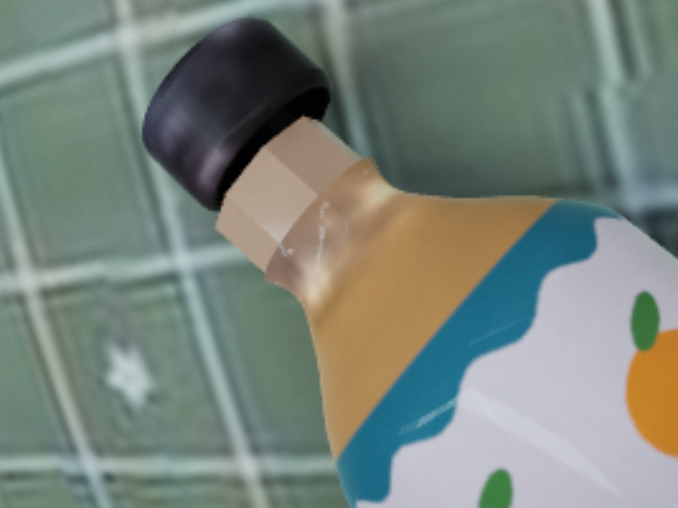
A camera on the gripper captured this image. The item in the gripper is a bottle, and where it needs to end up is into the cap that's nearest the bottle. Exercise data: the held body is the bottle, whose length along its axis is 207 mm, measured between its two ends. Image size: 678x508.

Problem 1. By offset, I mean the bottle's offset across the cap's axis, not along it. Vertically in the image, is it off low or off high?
Low

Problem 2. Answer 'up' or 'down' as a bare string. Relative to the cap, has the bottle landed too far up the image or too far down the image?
down
